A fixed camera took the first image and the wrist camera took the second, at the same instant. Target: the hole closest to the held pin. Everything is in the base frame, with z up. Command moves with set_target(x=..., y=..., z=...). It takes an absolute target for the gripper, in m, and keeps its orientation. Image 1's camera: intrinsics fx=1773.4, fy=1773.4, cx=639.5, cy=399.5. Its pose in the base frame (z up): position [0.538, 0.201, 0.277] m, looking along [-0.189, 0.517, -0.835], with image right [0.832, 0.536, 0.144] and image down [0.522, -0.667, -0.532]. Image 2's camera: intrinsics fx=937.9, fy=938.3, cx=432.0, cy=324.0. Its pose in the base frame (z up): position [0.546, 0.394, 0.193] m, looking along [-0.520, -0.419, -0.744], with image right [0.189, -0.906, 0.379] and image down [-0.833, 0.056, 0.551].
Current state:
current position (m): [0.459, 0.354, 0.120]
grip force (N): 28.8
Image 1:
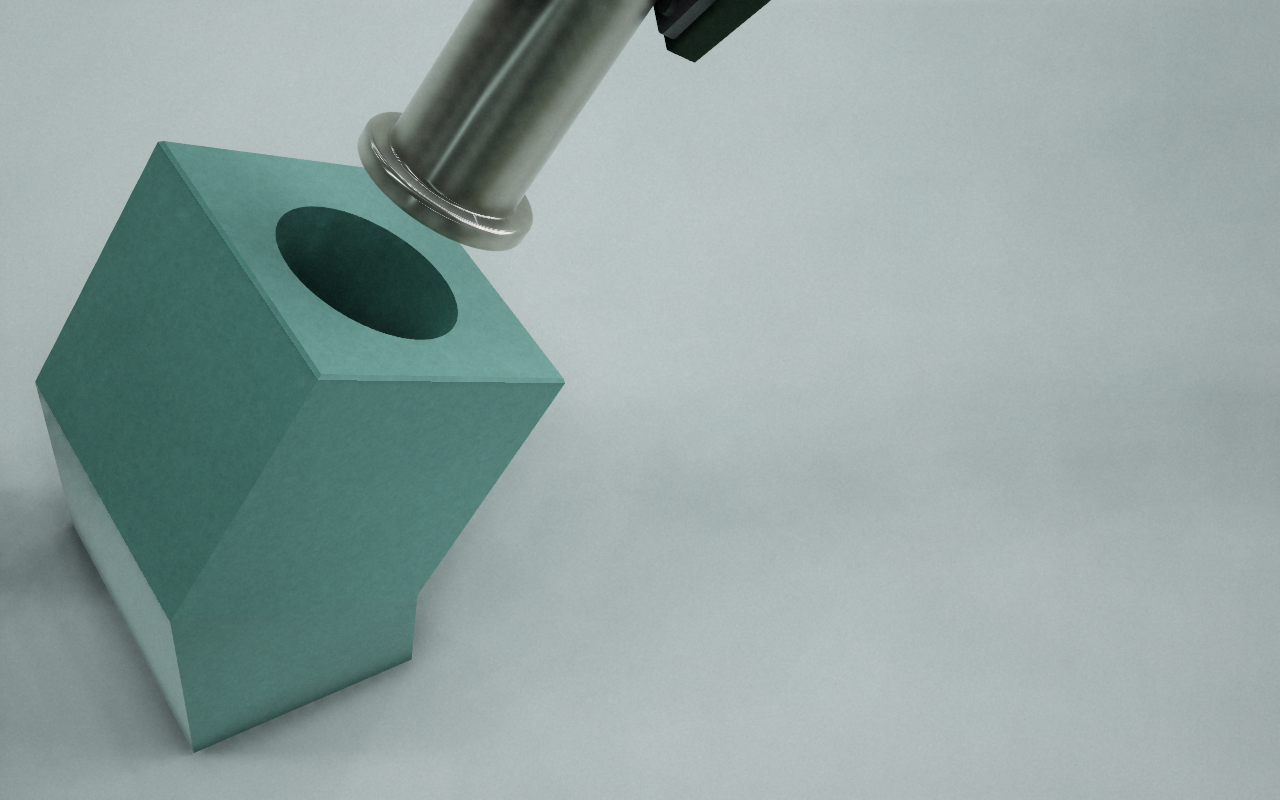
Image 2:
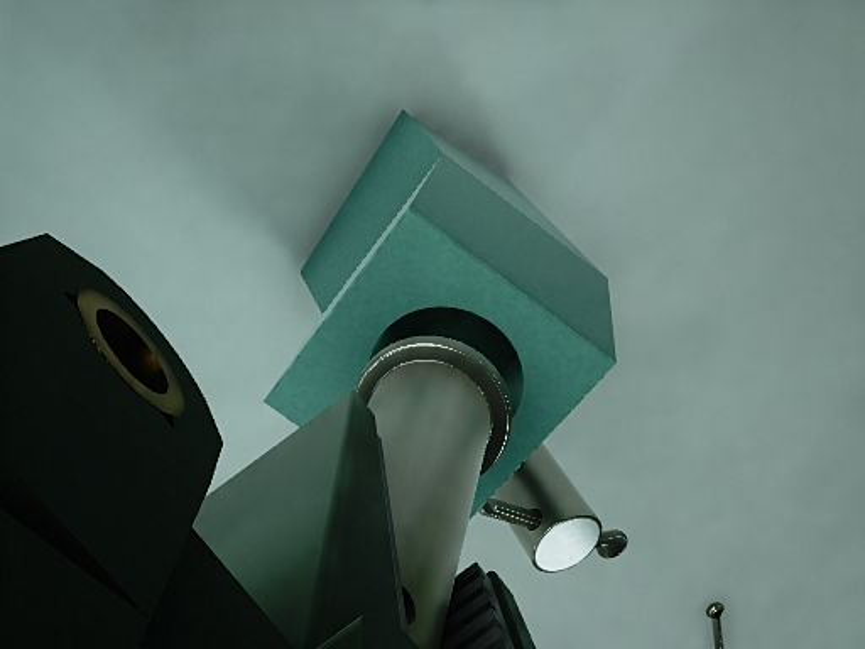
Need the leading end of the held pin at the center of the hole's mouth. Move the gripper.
set_target(x=0.454, y=0.345, z=0.107)
